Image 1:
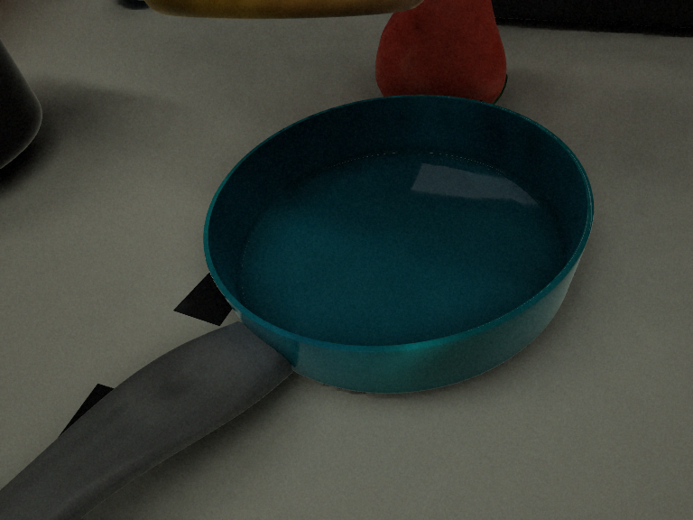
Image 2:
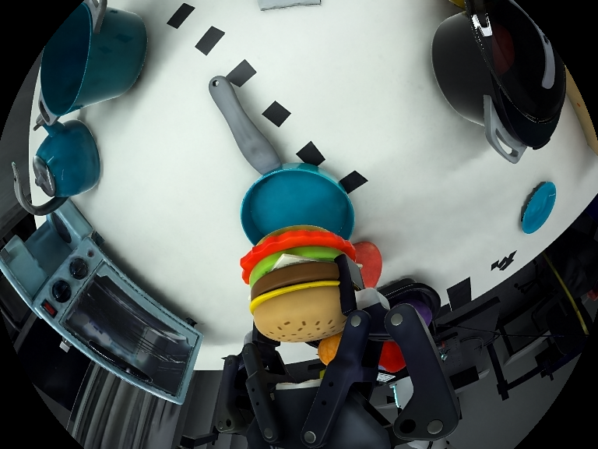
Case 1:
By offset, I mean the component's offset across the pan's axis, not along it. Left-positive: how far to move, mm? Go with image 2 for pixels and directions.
3 mm
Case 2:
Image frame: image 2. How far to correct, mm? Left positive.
3 mm
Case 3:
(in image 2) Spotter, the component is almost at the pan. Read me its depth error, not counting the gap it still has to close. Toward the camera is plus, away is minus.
+16 mm
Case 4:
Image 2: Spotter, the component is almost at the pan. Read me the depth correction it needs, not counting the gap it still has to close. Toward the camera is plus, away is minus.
-16 mm
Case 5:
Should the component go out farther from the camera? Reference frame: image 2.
Yes
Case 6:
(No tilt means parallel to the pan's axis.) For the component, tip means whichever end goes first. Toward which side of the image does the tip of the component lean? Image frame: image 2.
Left
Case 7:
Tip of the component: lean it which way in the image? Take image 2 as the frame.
Right
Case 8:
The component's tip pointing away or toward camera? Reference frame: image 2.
toward
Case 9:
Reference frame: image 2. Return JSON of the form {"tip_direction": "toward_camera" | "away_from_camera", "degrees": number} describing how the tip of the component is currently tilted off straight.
{"tip_direction": "toward_camera", "degrees": 12}
